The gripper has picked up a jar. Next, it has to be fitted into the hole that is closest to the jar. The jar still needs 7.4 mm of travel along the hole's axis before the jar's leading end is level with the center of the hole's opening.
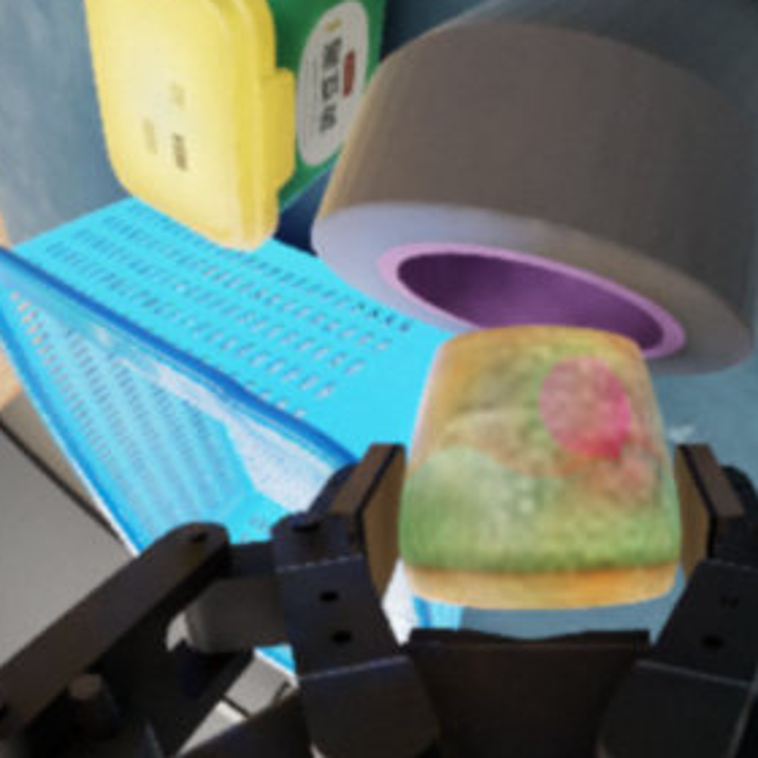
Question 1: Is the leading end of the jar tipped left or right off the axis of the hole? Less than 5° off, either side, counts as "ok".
Left
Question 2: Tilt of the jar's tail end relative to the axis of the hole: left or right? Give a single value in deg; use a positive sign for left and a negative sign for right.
-14
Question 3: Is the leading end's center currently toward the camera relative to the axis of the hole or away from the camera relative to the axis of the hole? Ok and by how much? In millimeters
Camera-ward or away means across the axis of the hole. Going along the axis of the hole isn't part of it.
Hard to tell from this view: probably between 2.0 mm toward and 8.0 mm away. A closer look or another angle would help.
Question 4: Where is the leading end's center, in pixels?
[538, 348]
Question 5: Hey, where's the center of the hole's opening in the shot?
[528, 309]
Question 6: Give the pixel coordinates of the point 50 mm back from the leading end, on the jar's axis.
[540, 578]
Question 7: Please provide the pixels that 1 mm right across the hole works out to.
4.6
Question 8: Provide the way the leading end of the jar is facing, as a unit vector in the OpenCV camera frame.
[-0.01, -0.98, 0.18]
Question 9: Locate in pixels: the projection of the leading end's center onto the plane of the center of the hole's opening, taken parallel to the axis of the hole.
[546, 316]
